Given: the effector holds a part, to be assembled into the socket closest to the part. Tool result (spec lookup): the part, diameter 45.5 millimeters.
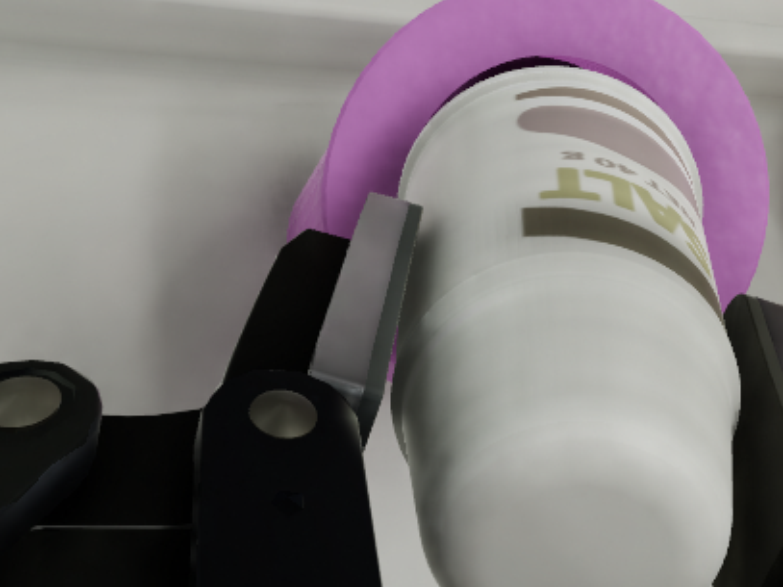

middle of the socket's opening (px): (550, 201)
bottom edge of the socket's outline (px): (549, 344)
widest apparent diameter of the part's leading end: 301 px
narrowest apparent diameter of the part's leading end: 272 px
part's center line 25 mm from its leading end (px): (556, 292)
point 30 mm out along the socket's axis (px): (577, 231)
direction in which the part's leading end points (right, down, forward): [-0.01, -0.37, 0.93]
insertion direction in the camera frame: [-0.09, -0.07, 0.99]

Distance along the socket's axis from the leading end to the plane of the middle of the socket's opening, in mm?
Hard to tell from nearly end-on: about 0 to 18 mm. A side view would settle it.
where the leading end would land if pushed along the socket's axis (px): (542, 200)

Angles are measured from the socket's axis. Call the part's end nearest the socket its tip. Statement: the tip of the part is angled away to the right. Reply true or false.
true

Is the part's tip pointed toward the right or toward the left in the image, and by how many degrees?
Toward the right, 4°

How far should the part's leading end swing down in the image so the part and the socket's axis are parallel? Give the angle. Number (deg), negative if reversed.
+17

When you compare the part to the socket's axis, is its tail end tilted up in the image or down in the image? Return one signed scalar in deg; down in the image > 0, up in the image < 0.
+17

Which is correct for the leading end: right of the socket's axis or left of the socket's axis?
left
